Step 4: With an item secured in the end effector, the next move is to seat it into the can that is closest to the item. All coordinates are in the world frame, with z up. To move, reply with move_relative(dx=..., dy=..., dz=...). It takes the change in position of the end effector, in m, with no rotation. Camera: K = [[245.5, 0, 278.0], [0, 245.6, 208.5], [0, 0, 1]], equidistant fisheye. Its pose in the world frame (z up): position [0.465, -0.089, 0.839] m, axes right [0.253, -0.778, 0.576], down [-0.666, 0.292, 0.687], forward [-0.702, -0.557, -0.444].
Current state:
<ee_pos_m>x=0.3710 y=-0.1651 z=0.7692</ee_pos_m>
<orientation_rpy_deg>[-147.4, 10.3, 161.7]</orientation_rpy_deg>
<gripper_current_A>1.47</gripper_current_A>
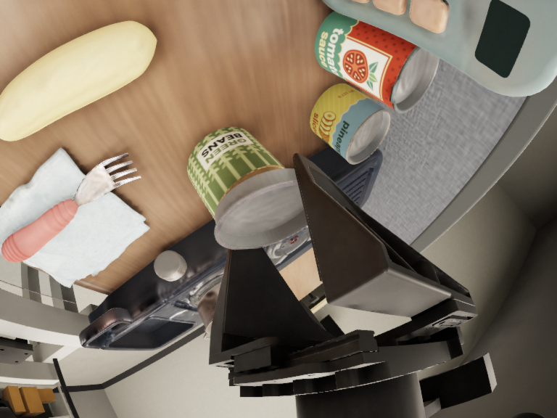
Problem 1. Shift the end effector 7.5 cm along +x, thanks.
move_relative(dx=0.0750, dy=0.0000, dz=0.0000)
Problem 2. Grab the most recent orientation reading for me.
[-147.4, 10.3, 161.7]
